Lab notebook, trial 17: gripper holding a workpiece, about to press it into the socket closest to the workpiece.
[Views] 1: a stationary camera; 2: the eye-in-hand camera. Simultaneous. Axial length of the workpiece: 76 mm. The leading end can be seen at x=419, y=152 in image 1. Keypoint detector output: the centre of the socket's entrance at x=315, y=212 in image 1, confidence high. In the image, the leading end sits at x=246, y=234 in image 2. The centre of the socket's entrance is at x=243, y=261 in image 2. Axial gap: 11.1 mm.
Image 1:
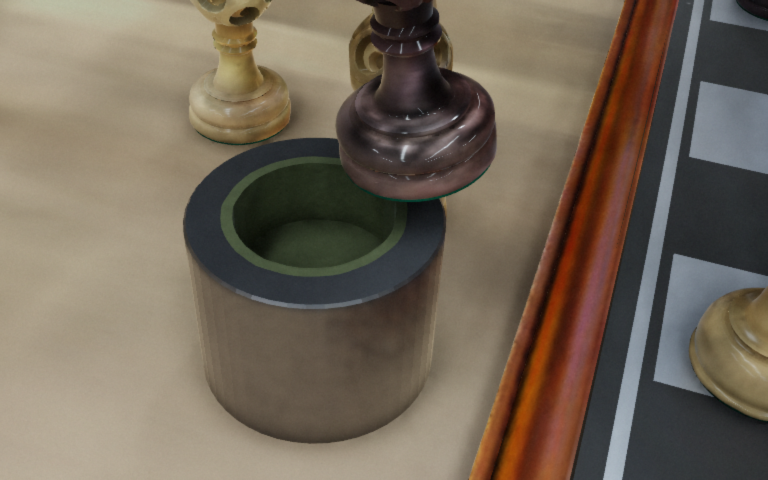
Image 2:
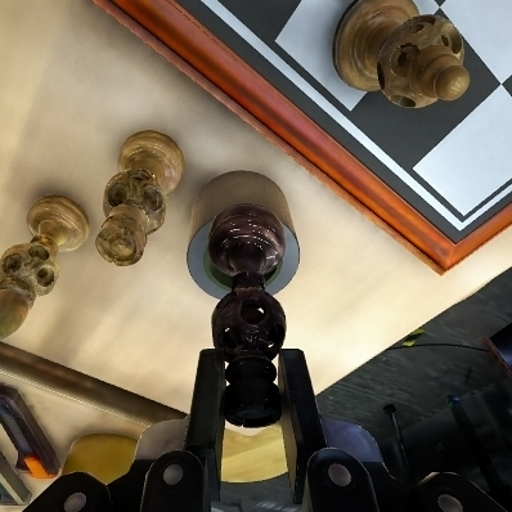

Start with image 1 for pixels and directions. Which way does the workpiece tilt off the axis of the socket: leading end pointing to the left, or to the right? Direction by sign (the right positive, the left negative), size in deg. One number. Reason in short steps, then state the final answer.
Leading end at x=419, y=152
30 mm back along its center line: x=405, y=15
If it were straight, that would be at x=430, y=12
The difference has a component of 25.3 px to the left
At about 5.78 px/mm, that's 25.3 / 5.78 = 4.4 mm
Its back end leans asin(4.4 / 30) = 8° that way, so its leading end points to the right
Final answer: 8
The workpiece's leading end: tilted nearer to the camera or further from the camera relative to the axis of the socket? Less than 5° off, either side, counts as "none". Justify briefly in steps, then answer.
Leading end at x=419, y=152
30 mm back along its center line: x=405, y=15
If it were straight, that would be at x=430, y=12
The difference has a component of 2.5 px nearer to the camera
At about 2.78 px/mm, that's 2.5 / 2.78 = 0.9 mm
Its back end leans asin(0.9 / 30) = 2° that way, so its leading end points further from the camera
Final answer: none
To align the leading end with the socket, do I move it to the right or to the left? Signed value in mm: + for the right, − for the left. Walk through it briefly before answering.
Leading end at x=419, y=152, socket at x=315, y=212
Gap along the axis ≈ 11.1 mm
Pushed straight in, it lands at x=416, y=196
Its miss has a component of 100.0 px to the right
Scale that way ≈ 4.98 px/mm
Offset = 100.0 / 4.98 = 20.1 mm
Final answer: -20.1
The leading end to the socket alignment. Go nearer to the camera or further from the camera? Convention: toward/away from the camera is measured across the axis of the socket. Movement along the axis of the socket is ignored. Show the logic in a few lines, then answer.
Image 1: leading end at x=419, y=152, socket at x=315, y=212
Image 2: leading end at x=246, y=234, socket at x=243, y=261
Let g be the gap along the axis, d the offset away from image 1's camera, and s the offset to the right in image 1
s ≈ 20.1 mm
In image 1 it looks 11.4 mm out along the axis: 0.77 g + 0.64 d - 0.05 s = 11.4
In image 2 it looks 1.9 mm across the axis (right is positive): -0.93 d + 0.37 s = 1.9
Solving: g = 11.2 mm, d = 6.0 mm
Final answer: Nearer
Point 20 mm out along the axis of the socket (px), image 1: x=314, y=128
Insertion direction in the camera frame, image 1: [-0.04, 0.75, 0.67]
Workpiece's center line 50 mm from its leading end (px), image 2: x=250, y=337
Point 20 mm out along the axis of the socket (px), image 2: x=245, y=289
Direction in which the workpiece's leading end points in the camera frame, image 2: [0.01, -0.78, 0.63]
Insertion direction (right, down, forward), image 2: [0.00, -0.67, 0.74]
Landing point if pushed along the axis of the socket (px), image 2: x=245, y=220
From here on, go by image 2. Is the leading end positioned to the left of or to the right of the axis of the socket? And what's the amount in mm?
Right, 2.1 mm
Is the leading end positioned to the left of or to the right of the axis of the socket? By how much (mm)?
Right, 2.1 mm
